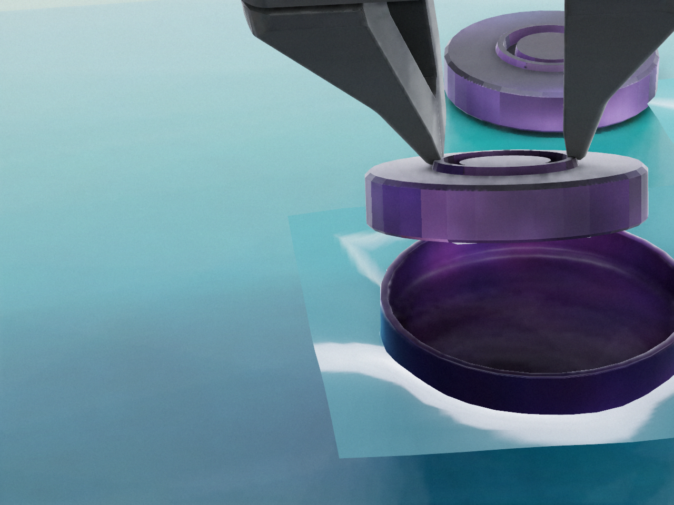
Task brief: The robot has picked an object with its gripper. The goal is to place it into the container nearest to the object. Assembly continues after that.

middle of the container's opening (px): [536, 289]
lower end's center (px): [506, 226]
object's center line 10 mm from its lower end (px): [505, 176]
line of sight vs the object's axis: 81°
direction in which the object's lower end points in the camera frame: [0.04, 0.98, 0.17]
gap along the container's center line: 11.7 mm
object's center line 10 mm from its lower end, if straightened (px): [507, 181]
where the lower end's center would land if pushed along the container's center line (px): [505, 278]
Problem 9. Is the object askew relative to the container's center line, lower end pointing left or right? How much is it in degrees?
right, 3°
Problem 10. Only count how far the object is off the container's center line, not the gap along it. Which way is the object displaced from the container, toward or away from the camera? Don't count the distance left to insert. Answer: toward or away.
away
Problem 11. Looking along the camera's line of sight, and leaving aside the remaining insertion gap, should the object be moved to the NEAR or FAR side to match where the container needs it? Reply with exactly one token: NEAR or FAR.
NEAR
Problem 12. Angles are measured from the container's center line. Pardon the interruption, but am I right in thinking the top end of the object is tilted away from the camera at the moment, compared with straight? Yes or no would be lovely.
Yes
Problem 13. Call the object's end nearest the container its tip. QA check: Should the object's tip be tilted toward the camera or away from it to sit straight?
The tip should be tilted 20° away from the camera.
